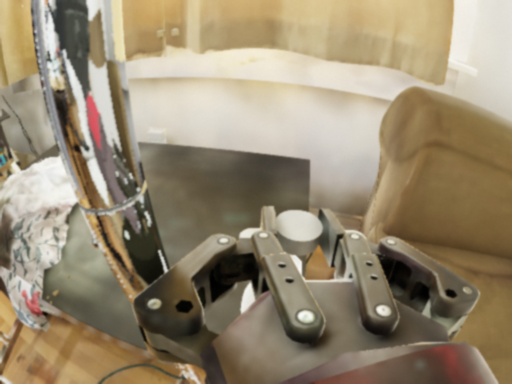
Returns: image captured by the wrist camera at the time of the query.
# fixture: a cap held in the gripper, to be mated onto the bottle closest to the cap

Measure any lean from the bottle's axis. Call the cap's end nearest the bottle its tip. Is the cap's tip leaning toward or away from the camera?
It's leaning toward the camera.

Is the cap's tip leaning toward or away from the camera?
It's leaning toward the camera.

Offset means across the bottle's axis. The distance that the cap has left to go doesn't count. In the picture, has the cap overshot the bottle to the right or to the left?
It has overshot to the right.

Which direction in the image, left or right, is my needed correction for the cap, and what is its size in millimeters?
Left, 4.1 mm

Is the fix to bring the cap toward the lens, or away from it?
Toward the lens, 6.4 mm.

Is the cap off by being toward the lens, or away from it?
Away from the lens, 6.4 mm.
